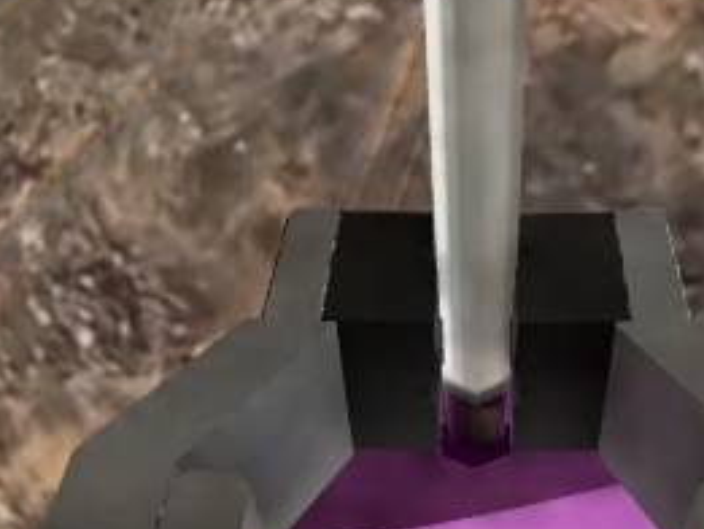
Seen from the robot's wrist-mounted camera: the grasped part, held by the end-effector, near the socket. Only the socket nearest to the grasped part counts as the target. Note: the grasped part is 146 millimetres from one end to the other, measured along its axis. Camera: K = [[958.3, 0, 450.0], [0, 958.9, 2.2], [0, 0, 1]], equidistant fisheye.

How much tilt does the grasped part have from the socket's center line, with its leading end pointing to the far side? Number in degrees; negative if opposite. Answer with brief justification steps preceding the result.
If it were straight, the grasped part would be seen about 46° from end-on
It's seen about 29° from end-on
Its rear end leans 46 - 29 = 17° to the near side, so its leading end points to the far side
Answer: 17
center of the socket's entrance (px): (474, 438)
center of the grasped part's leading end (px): (476, 429)
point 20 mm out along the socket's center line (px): (469, 309)
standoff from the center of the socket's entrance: 1.4 mm
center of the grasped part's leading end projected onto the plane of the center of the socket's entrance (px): (477, 437)
